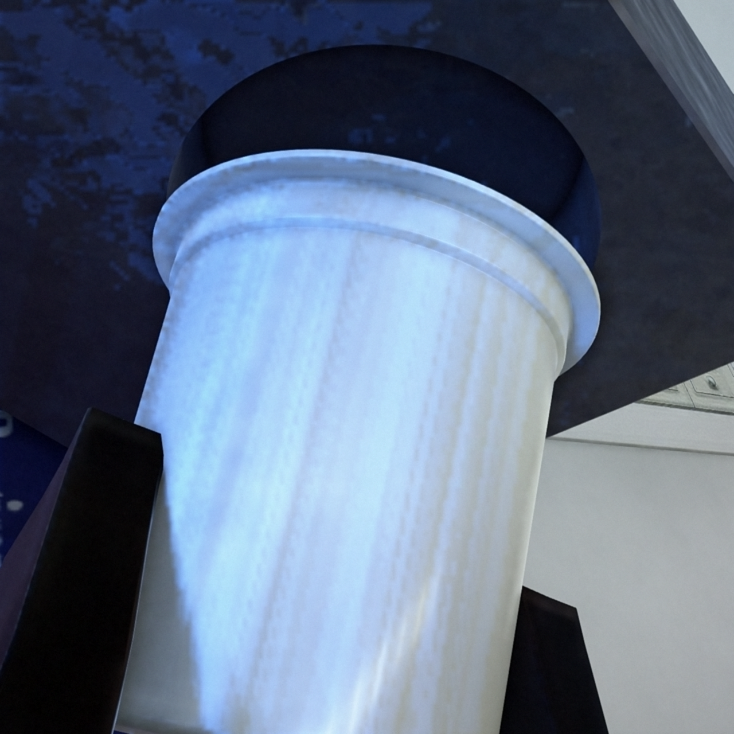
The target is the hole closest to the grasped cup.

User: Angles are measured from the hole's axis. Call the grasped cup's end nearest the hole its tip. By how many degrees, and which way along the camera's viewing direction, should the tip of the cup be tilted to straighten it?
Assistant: 16° away from the camera
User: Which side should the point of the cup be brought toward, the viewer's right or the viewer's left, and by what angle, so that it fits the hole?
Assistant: The viewer's left, 5°
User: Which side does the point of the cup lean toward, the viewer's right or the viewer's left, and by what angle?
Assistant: The viewer's right, 5°
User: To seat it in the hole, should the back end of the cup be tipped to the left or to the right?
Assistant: right
